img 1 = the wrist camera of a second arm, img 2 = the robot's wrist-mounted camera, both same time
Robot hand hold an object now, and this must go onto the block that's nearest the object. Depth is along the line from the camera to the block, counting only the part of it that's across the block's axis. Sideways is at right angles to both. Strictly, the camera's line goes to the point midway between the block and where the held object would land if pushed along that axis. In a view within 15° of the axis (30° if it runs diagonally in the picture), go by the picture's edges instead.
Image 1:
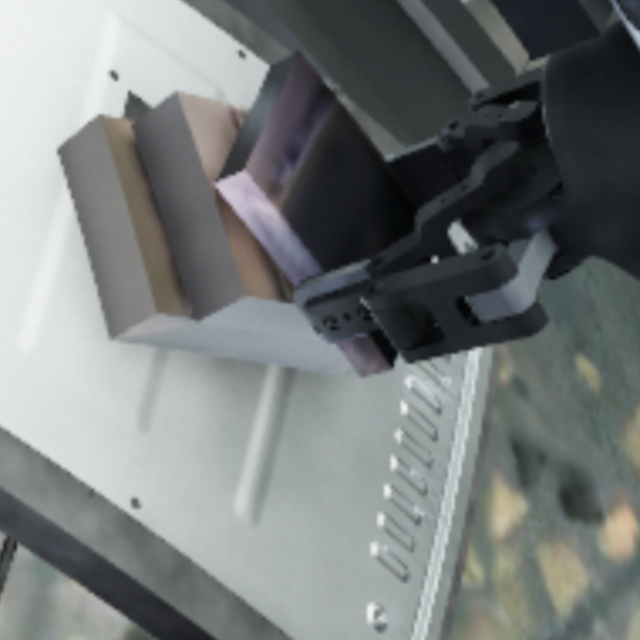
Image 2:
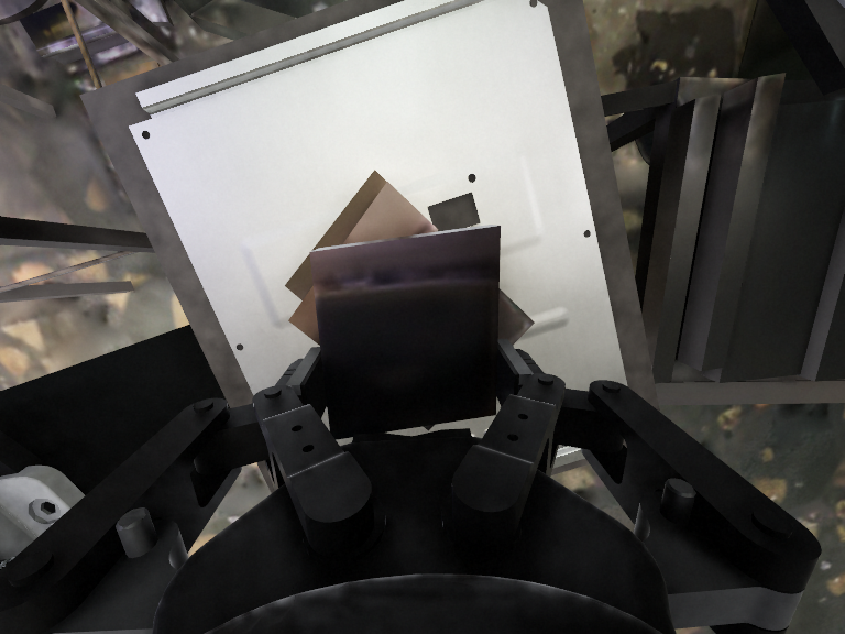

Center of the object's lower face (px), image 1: (318, 217)
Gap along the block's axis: 4.1 mm
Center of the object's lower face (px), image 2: (408, 329)
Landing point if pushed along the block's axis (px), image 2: (408, 327)
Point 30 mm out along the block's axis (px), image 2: (409, 333)
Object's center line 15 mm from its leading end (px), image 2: (408, 341)
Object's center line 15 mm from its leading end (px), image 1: (347, 206)
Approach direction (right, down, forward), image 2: [-0.04, -0.20, 0.98]
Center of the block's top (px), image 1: (302, 210)
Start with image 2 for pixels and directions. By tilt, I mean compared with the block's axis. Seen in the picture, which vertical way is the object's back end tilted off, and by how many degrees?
Down, 5°
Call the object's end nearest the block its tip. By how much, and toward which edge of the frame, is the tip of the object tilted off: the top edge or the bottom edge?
5° toward the top edge
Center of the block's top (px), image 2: (409, 317)
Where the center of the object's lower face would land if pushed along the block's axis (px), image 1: (311, 221)
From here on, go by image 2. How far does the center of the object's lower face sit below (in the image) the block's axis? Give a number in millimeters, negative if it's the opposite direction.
4.8
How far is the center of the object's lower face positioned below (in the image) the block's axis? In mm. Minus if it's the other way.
4.8
